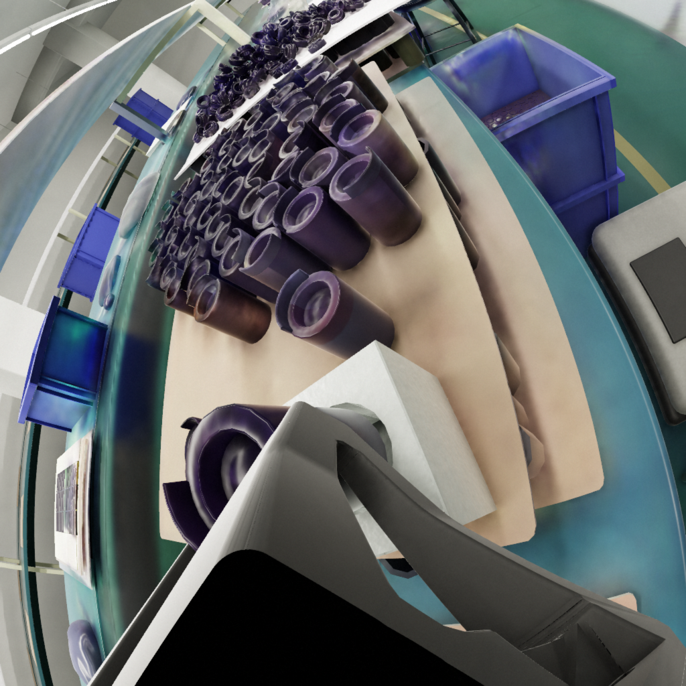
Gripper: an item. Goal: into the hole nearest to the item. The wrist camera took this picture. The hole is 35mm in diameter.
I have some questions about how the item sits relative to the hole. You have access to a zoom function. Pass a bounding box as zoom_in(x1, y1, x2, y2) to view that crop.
zoom_in(30, 190, 440, 600)
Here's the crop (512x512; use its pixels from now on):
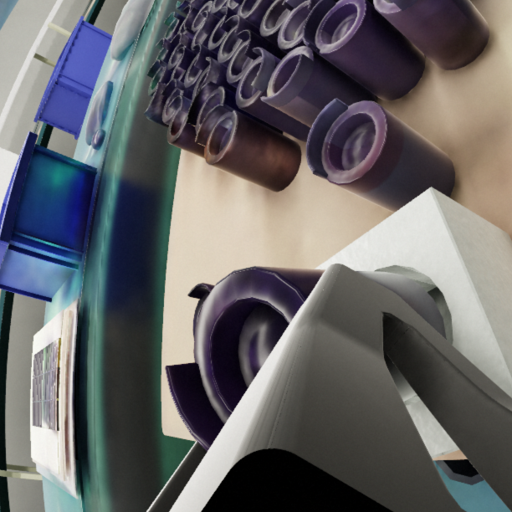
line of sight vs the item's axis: 29°
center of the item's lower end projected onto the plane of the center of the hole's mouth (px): (395, 337)
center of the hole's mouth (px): (388, 336)
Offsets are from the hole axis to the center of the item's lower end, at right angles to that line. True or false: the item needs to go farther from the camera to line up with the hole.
True
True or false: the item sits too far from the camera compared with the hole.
False
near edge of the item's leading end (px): (447, 340)
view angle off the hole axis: 37°
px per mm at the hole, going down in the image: 4.1
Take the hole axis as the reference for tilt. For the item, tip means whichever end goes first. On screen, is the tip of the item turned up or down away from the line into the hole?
up
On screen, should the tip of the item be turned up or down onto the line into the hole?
down
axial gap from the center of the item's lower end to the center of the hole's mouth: 3.8 mm
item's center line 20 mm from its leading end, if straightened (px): (323, 329)
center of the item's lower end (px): (385, 336)
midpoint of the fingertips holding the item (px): (315, 337)
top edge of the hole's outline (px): (395, 264)
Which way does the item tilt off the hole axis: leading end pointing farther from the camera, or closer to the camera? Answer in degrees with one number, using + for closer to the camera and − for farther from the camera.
-10
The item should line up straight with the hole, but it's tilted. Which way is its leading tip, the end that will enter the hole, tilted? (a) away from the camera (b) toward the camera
a
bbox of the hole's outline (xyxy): [335, 266, 452, 407]
